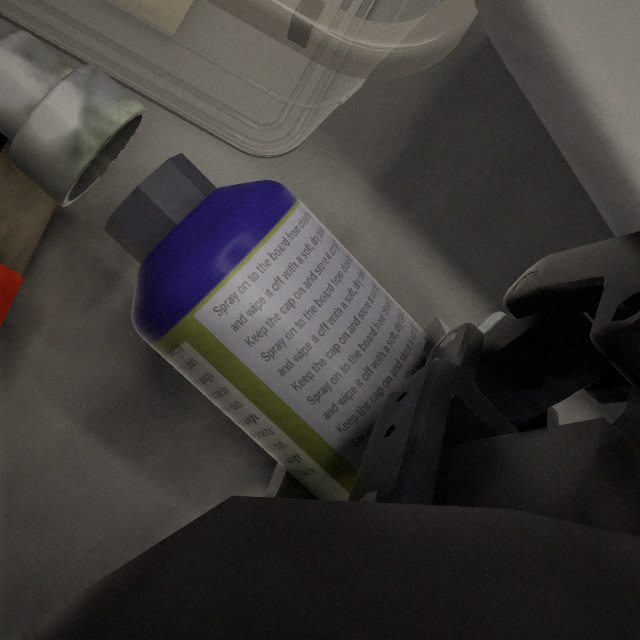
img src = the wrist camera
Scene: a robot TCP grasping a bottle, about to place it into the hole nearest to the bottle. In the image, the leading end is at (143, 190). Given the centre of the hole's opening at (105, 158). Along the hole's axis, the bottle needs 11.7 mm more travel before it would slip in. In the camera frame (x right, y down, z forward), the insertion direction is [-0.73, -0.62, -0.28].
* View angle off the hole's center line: 83°

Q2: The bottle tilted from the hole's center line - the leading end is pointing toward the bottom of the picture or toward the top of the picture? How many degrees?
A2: Up, 5°

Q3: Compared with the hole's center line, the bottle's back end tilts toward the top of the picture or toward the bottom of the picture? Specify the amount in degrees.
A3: Down, 5°
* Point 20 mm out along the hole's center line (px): (172, 213)
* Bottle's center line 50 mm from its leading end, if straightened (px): (300, 322)
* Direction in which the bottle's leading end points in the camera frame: [-0.69, -0.69, -0.21]
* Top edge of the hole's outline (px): (142, 114)

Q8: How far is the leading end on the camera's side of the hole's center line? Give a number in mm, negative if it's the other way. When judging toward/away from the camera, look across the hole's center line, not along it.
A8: 5.8

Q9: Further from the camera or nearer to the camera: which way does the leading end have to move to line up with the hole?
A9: Further

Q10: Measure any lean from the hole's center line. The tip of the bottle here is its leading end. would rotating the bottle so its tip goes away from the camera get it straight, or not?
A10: no

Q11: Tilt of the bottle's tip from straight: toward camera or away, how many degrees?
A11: Away, 4°
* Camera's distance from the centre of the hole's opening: 16.2 cm
